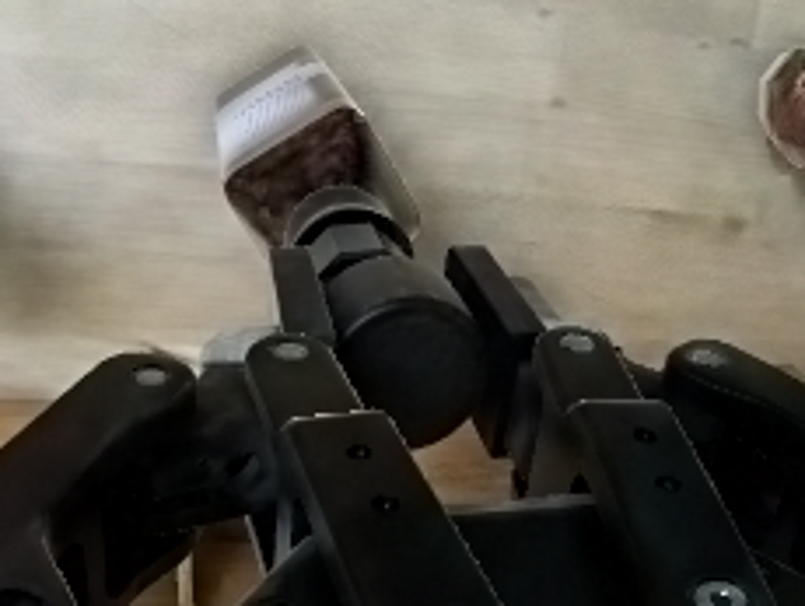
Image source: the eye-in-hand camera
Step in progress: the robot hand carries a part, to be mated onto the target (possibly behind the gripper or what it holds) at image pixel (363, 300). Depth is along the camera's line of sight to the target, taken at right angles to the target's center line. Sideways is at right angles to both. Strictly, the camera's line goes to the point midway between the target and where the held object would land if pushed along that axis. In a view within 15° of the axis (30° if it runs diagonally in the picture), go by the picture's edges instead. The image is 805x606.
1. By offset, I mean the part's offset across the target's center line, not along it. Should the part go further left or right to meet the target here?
left
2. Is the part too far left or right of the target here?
right
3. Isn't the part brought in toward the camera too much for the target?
Yes
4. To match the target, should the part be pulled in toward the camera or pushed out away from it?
Pushed out
